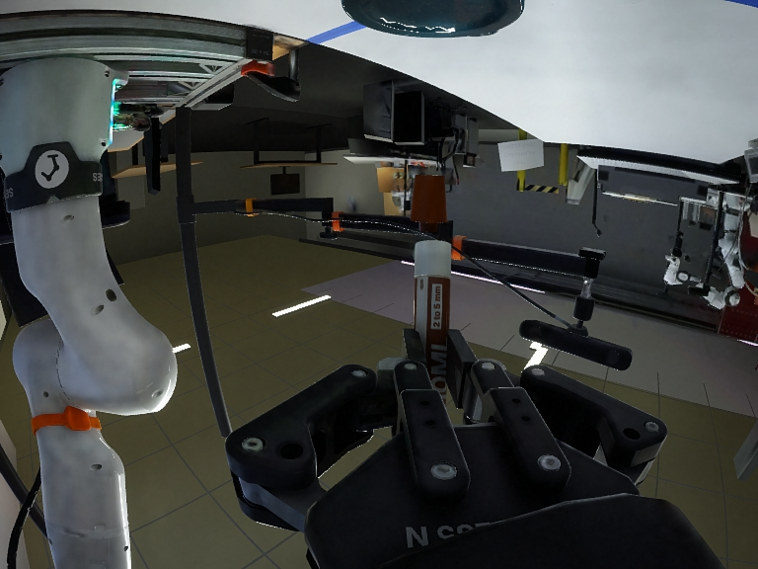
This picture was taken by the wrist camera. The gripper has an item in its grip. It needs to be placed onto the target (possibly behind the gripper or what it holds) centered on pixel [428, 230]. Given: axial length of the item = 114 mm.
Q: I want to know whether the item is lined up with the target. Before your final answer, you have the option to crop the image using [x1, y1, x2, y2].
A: [390, 210, 490, 310]
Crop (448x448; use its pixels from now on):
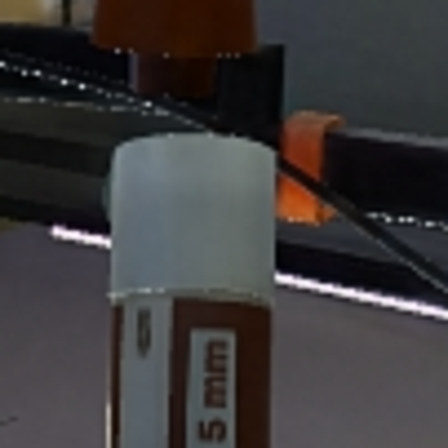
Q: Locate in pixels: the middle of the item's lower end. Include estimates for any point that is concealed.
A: [194, 153]
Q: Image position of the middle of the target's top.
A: [172, 91]
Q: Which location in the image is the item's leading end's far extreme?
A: [194, 171]
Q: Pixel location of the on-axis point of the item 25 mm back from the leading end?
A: [190, 380]
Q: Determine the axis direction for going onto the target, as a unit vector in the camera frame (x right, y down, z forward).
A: [0.00, -0.95, -0.30]
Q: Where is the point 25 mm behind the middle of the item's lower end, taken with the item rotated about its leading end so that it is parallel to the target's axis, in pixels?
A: [184, 369]
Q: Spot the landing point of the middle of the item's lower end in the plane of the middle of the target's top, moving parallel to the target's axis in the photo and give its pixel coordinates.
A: [196, 100]
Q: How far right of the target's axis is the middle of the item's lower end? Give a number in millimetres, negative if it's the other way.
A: 3
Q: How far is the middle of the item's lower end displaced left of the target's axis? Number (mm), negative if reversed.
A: -3
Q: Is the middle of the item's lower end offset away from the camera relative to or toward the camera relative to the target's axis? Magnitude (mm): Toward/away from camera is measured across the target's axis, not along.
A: Can't tell exactly from this view: probably between 11 mm toward and 3 mm away. I'd look again from closer, or from another side.
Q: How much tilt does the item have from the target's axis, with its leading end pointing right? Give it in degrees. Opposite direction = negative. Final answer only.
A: -1.4
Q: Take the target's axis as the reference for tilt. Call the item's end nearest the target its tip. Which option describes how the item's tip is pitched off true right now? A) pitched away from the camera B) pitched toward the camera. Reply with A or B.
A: A
